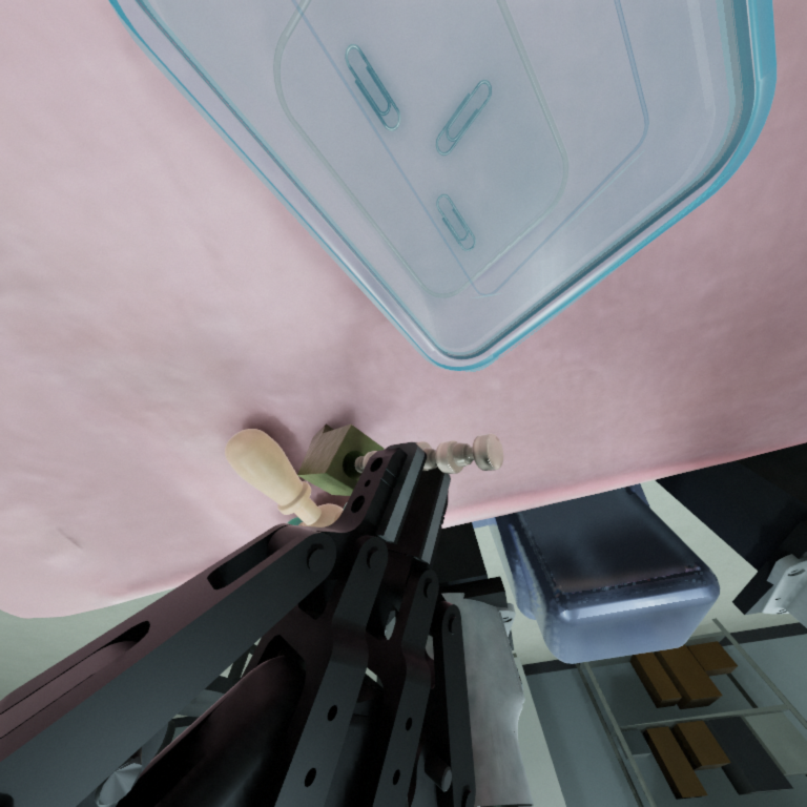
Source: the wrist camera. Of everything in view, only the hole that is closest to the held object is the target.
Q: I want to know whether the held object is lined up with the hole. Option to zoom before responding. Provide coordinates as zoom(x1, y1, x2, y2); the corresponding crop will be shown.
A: zoom(280, 400, 390, 510)
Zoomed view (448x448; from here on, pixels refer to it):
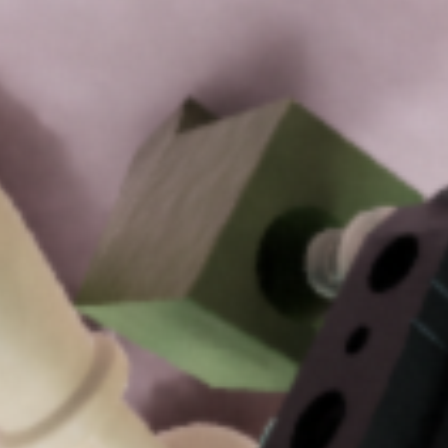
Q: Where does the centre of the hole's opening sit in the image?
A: (307, 263)
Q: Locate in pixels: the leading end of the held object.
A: (327, 264)
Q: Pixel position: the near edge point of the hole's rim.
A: (256, 268)
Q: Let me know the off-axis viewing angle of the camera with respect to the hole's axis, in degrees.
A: 31 degrees
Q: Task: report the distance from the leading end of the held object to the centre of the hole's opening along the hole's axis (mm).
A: 2.5 mm
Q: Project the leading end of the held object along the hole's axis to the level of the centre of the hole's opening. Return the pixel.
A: (318, 265)
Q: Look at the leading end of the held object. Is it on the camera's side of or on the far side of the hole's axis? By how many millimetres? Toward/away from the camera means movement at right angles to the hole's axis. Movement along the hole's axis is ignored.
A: Far side, 1.8 mm
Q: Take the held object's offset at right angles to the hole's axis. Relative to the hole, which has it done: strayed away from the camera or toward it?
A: away
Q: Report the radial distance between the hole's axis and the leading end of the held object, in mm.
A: 1.8 mm
